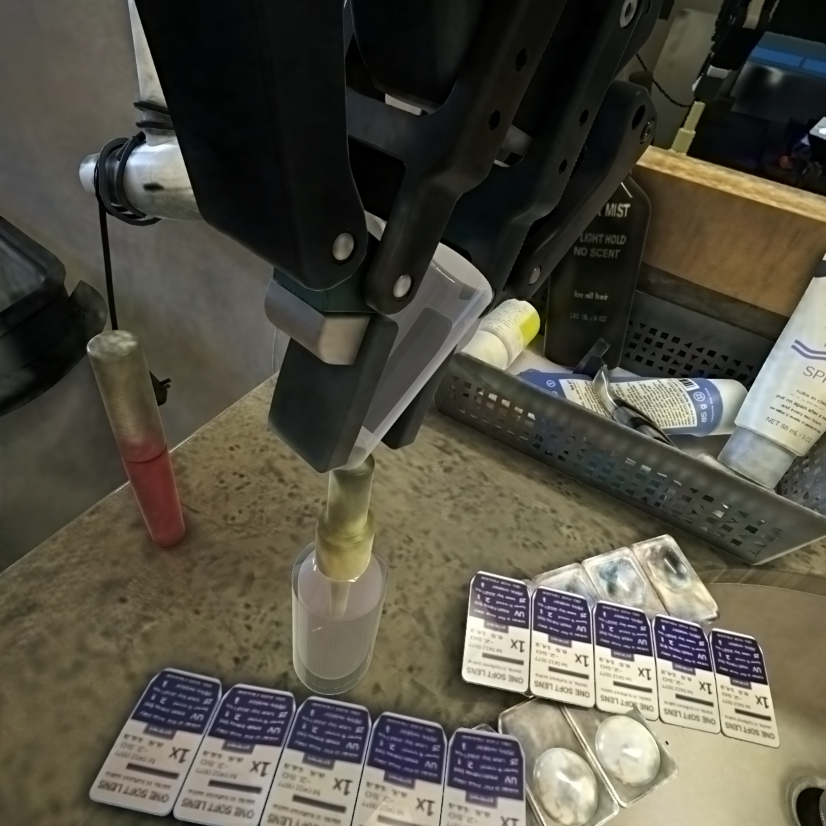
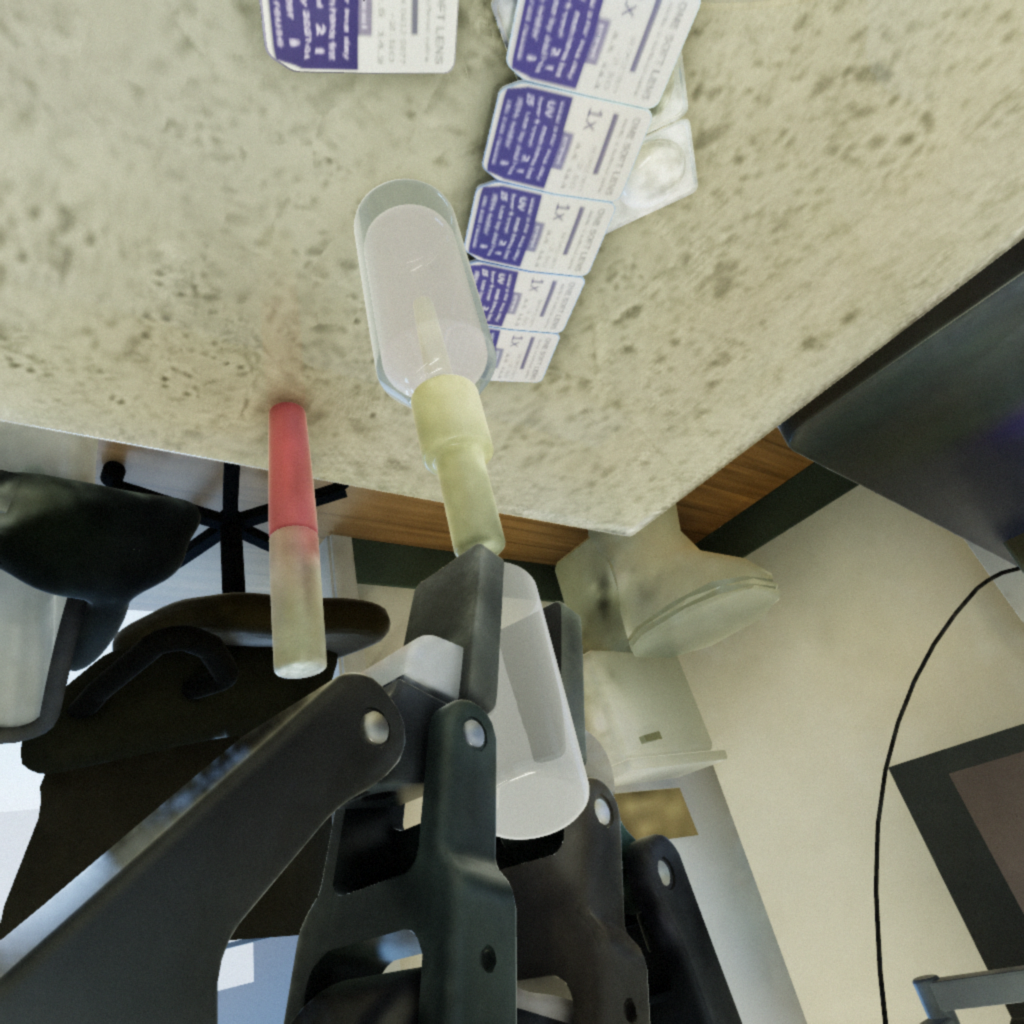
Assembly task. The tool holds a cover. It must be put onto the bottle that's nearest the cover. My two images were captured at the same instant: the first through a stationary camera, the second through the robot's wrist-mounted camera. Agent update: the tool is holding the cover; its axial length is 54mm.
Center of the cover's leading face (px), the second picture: [492, 597]
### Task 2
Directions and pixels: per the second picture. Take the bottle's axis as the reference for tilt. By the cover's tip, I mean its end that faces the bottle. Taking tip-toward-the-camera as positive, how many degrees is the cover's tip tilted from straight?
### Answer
-26 degrees
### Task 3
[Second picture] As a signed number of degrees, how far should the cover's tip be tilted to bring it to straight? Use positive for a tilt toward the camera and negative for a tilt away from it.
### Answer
+26°
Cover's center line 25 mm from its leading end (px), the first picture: [380, 366]
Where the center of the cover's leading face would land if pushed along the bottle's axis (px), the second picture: [484, 563]
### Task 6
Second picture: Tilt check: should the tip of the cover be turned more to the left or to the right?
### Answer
left
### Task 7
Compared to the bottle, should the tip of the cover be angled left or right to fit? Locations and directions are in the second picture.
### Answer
Left.
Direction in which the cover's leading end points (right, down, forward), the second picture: [-0.13, -0.53, 0.84]
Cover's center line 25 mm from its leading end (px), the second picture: [506, 678]
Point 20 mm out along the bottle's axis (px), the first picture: [358, 405]
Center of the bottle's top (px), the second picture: [481, 551]
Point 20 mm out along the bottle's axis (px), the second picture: [499, 631]
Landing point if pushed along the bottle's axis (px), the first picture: [329, 461]
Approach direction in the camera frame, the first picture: [-0.13, 0.72, 0.68]
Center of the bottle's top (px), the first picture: [353, 460]
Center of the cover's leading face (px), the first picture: [330, 437]
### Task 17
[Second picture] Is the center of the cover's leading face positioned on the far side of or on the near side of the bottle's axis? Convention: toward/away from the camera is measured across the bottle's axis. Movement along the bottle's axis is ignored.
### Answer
Far side
